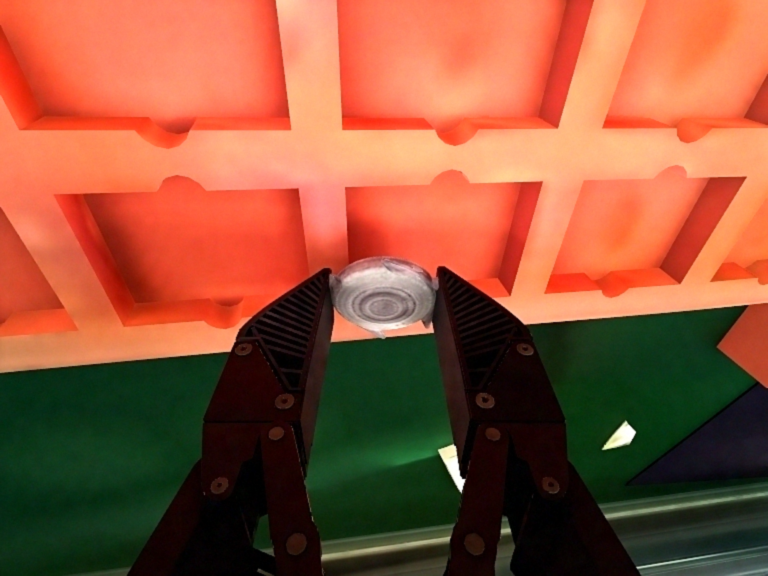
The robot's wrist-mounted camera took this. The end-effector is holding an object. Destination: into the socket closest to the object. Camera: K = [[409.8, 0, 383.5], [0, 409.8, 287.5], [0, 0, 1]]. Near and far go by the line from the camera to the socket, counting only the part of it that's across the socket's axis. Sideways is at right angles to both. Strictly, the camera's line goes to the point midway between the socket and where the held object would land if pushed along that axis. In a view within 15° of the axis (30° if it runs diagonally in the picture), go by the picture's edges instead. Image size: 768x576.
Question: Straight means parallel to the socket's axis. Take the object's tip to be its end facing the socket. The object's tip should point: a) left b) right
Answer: a

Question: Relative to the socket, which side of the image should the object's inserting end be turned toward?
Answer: Left

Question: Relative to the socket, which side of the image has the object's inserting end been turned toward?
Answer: Right

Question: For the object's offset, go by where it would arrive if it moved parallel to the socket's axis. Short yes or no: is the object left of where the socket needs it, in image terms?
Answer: Yes

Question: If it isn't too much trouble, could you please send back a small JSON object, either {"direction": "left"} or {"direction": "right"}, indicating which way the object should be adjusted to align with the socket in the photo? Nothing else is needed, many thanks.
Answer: {"direction": "right"}

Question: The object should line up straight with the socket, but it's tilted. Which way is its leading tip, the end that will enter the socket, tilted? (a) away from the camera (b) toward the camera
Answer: b

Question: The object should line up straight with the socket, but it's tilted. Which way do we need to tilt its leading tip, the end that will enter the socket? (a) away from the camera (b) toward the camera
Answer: a
